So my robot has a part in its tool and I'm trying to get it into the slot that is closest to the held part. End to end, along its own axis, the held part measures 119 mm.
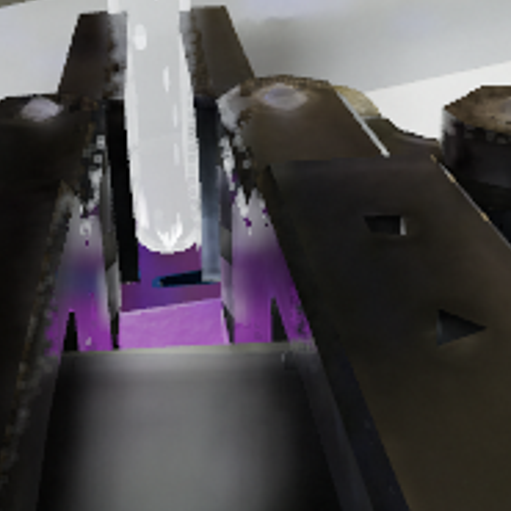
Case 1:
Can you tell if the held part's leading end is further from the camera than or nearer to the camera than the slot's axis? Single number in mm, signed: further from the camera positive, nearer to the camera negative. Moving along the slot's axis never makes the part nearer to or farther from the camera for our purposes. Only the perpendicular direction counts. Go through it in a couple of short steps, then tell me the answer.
Leading end at [169, 249], slot at [195, 278]
Gap along the axis ≈ 5.3 mm
Pushed straight in, it lands at [175, 275]
Its miss has a component of 6.8 px further from the camera
Scale that way ≈ 3.45 px/mm
Offset = 6.8 / 3.45 = 2.0 mm
=> 2.0
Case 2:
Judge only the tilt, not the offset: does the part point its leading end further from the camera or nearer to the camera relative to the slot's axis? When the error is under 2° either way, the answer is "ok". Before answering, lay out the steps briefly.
If it were straight, the part would be seen about 57° from end-on
It's seen about 43° from end-on
Its rear end leans 57 - 43 = 14° nearer to the camera, so its leading end points further from the camera
=> Further
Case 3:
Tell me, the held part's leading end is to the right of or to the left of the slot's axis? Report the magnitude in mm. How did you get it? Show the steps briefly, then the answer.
Leading end at [169, 249], slot at [195, 278]
Gap along the axis ≈ 5.3 mm
Pushed straight in, it lands at [175, 275]
Its miss has a component of 18.9 px to the left
Scale that way ≈ 5.88 px/mm
Offset = 18.9 / 5.88 = 3.2 mm
=> Left, 3.2 mm
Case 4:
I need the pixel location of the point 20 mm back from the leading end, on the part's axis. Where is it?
[163, 159]
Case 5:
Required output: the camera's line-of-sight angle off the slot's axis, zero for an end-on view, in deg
55°
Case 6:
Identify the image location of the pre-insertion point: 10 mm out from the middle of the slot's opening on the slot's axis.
[185, 227]
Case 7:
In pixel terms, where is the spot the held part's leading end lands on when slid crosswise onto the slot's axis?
[190, 252]
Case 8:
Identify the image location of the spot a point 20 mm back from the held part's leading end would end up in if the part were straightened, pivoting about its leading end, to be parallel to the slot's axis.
[148, 144]
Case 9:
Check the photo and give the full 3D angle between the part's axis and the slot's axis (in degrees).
15°
